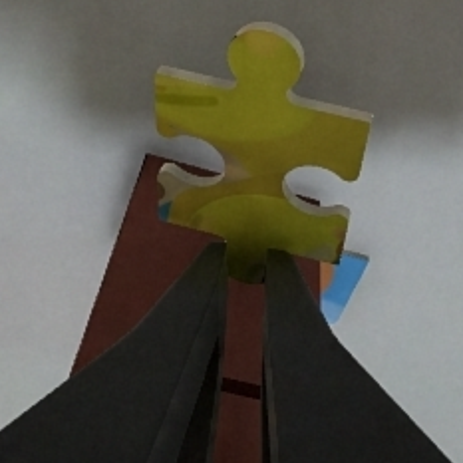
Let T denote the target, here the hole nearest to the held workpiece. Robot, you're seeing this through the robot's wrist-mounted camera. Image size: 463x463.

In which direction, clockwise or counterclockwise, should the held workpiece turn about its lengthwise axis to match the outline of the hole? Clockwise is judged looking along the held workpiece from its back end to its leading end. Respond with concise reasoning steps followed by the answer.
Across its leading end, its midline runs from (225, 273) to (265, 283)
Matched to the hole, that would run from (224, 276) to (266, 280)
So it's rolled about 10° clockwise
=> Counterclockwise

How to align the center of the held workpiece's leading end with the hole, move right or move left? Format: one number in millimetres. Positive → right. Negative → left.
1.5

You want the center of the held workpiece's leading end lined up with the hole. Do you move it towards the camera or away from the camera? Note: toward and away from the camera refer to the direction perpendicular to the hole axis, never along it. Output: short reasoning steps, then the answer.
Leading end at (245, 278), hole at (211, 381)
Gap along the axis ≈ 33.3 mm
Pushed straight in, it lands at (196, 395)
Its miss has a component of 19.1 px towards the camera
Scale that way ≈ 4.57 px/mm
Offset = 19.1 / 4.57 = 4.2 mm
=> Away

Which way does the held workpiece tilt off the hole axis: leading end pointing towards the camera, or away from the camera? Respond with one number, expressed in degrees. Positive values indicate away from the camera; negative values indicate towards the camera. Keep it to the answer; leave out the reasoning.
9

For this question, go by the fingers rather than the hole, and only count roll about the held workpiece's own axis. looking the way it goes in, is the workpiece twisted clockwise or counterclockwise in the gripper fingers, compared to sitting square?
clockwise

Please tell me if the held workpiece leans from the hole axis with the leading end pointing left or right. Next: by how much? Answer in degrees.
Right, 11°

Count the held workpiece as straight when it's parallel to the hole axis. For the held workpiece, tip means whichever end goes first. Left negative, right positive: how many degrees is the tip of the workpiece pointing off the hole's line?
11°
